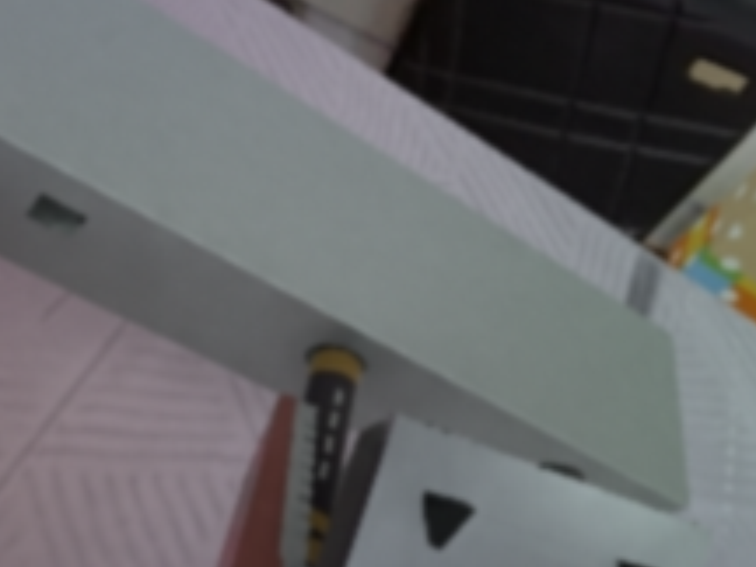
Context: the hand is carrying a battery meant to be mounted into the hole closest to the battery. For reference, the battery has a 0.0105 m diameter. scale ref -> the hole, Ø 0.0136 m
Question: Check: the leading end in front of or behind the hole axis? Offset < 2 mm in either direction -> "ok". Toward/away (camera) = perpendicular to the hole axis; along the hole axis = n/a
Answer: in front

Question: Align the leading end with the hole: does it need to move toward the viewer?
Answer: no

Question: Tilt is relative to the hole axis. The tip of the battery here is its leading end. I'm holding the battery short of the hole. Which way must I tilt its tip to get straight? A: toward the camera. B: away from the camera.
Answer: A

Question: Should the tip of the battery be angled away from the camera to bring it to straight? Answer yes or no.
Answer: no
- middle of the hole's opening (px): (335, 361)
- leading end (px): (337, 359)
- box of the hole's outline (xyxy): [304, 344, 366, 377]
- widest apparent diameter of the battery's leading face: 50 px
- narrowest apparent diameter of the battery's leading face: 30 px
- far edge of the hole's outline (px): (332, 376)
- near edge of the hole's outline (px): (338, 345)
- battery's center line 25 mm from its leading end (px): (313, 471)
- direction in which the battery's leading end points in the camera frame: [0.15, -0.61, 0.78]
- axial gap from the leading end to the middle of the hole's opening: 2 mm
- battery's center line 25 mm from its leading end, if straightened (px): (311, 478)
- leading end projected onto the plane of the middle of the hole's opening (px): (339, 350)
